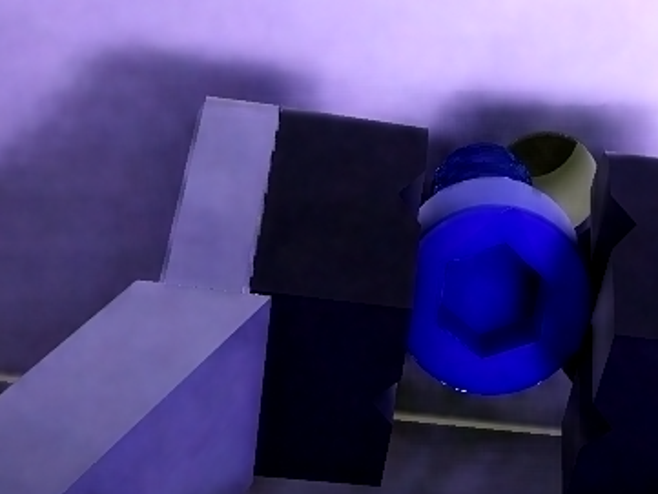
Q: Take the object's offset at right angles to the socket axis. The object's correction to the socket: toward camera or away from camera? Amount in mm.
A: Away from camera, 1.9 mm.
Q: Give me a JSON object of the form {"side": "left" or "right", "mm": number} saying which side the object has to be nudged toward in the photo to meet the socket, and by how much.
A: {"side": "right", "mm": 5.1}
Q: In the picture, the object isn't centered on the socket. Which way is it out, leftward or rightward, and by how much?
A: Leftward, 5.1 mm
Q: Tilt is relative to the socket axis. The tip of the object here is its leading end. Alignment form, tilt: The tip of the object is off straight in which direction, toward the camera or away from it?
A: The tip is off straight by 7° away from the camera.
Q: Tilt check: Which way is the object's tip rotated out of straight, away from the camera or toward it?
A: The tip is rotated 7° away from the camera.
